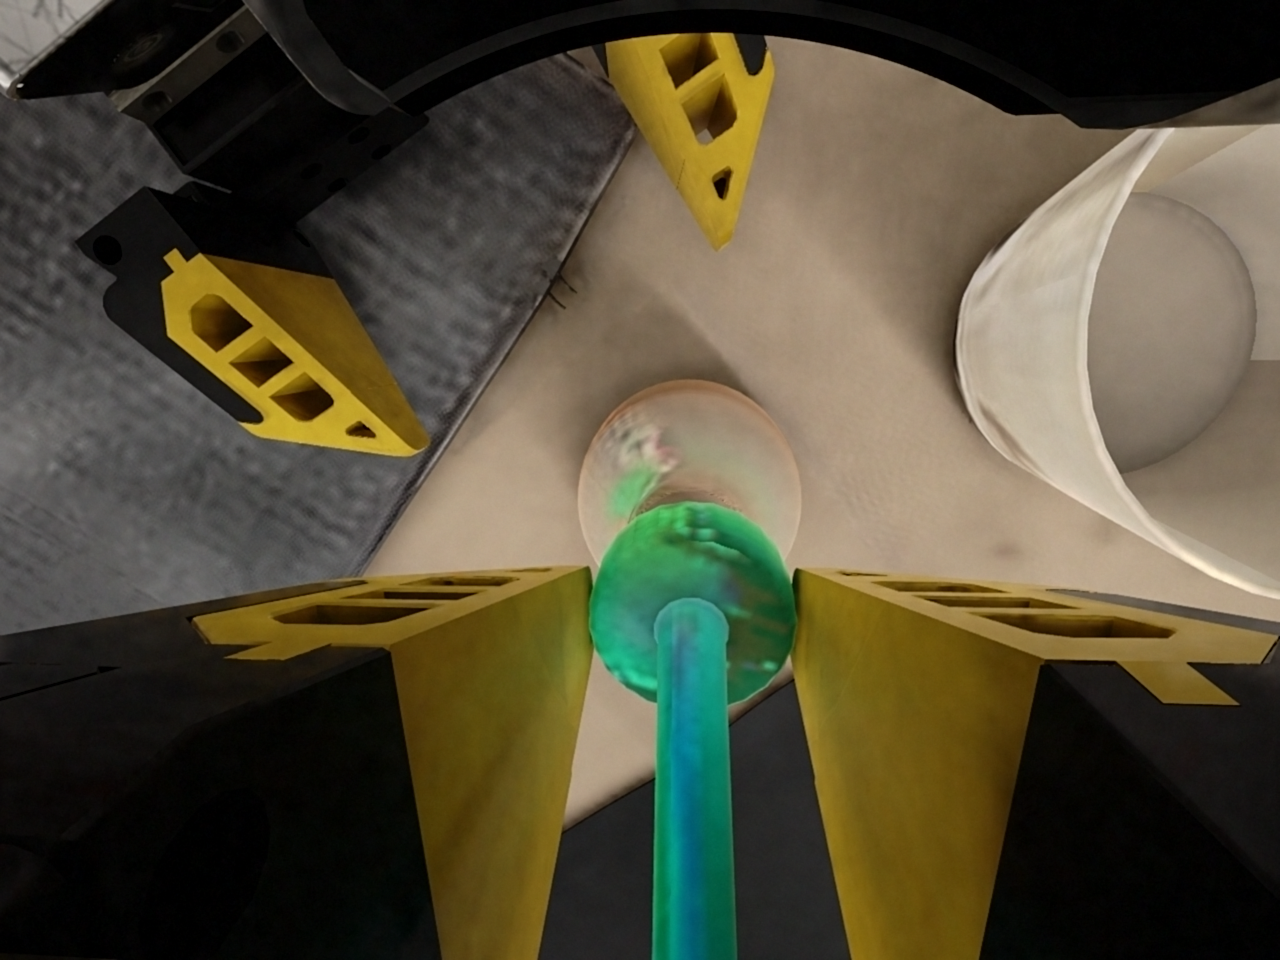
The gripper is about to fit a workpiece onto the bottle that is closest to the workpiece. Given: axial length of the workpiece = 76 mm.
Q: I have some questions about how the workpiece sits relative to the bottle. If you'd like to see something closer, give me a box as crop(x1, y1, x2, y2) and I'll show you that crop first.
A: crop(280, 170, 1070, 960)
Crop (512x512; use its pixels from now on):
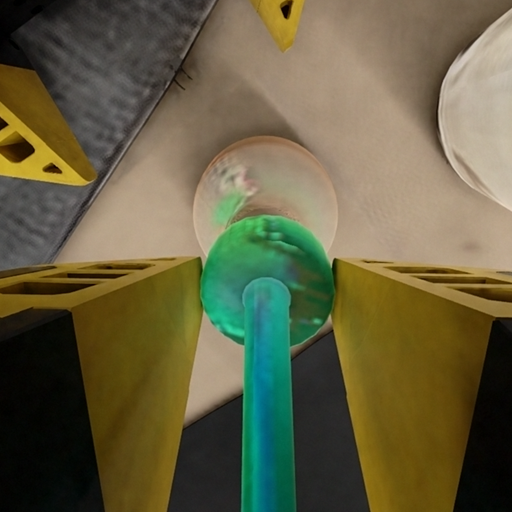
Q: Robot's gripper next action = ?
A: Swing the workpiece's tail end 8° towards the camera, pivoting on its leading end. Then push it straight on.
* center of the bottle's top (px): (265, 245)
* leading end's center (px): (267, 272)
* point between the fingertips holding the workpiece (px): (266, 282)
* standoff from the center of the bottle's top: 25.2 mm
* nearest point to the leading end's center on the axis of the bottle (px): (266, 272)
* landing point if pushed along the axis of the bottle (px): (266, 245)
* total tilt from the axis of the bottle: 8°
